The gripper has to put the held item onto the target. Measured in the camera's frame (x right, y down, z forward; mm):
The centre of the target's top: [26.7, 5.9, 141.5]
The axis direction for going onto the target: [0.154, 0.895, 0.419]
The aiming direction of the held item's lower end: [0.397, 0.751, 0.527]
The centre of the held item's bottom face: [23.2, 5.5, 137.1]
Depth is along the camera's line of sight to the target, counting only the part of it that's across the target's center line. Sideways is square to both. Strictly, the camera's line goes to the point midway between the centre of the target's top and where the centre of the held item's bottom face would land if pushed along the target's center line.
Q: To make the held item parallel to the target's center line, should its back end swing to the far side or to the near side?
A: Far side
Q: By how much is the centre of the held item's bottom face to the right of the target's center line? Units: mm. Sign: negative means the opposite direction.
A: -2.6
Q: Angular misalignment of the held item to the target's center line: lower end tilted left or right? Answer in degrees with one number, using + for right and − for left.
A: +13
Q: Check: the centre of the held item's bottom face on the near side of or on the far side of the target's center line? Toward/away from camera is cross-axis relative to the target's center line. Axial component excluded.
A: Near side
